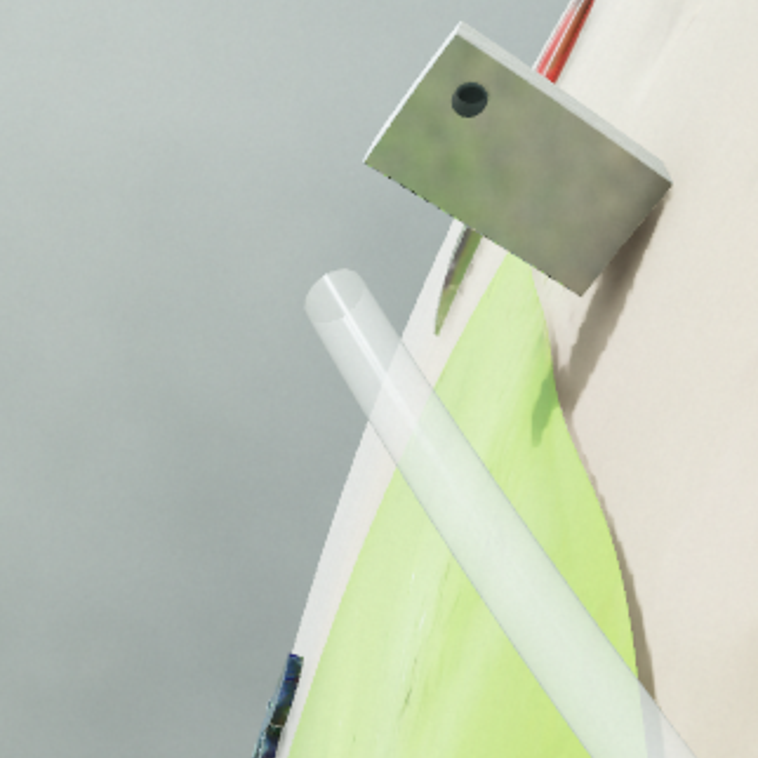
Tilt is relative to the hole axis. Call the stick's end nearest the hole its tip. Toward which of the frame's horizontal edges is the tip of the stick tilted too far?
Toward the top edge
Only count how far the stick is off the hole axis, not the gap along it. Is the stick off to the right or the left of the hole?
It's off to the left.
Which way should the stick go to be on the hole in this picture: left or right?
right
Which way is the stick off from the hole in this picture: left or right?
left
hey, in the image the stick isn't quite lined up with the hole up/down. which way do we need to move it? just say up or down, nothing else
down
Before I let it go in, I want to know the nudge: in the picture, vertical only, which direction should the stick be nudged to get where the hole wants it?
Down
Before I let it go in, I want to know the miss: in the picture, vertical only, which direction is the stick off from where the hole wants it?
Up
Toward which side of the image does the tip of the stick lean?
Left
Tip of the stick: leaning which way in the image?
Left
